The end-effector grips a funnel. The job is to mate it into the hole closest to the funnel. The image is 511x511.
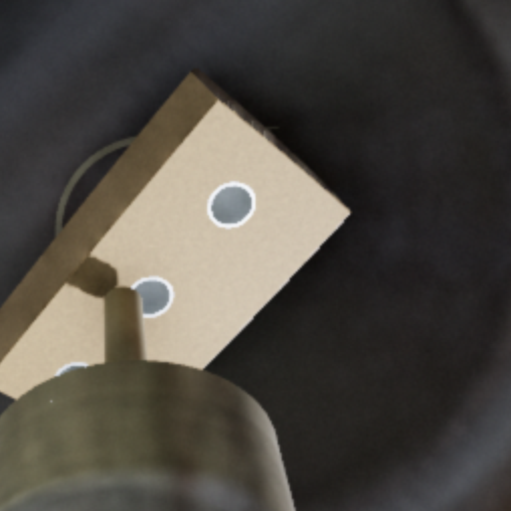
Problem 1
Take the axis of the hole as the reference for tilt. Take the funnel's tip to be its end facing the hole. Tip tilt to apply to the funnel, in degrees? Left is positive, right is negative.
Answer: +8°
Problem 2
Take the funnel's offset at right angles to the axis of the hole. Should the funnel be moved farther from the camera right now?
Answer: Yes
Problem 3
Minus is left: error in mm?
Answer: -7.2 mm
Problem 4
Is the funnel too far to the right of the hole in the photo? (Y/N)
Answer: N
